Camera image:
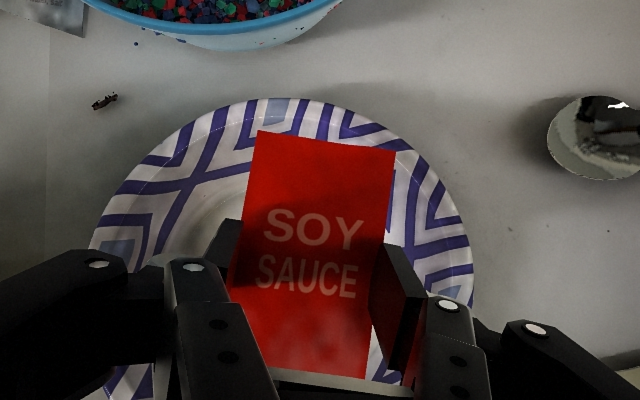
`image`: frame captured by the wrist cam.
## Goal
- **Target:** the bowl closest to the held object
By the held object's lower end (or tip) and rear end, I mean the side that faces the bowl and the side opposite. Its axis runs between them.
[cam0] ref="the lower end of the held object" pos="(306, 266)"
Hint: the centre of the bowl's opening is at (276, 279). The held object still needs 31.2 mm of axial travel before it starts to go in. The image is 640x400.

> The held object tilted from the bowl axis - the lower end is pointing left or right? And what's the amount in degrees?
left, 7 deg

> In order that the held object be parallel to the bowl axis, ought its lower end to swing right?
yes

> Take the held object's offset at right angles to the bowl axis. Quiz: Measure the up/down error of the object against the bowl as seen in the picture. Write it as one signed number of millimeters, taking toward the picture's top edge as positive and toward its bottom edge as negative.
+1 mm

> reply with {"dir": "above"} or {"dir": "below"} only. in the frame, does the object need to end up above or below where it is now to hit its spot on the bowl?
{"dir": "below"}

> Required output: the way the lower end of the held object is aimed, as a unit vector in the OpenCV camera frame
[-0.13, 0.19, 0.97]

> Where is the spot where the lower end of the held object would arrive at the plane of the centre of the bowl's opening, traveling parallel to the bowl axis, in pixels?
(308, 275)

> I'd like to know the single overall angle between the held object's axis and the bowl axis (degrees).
8 deg
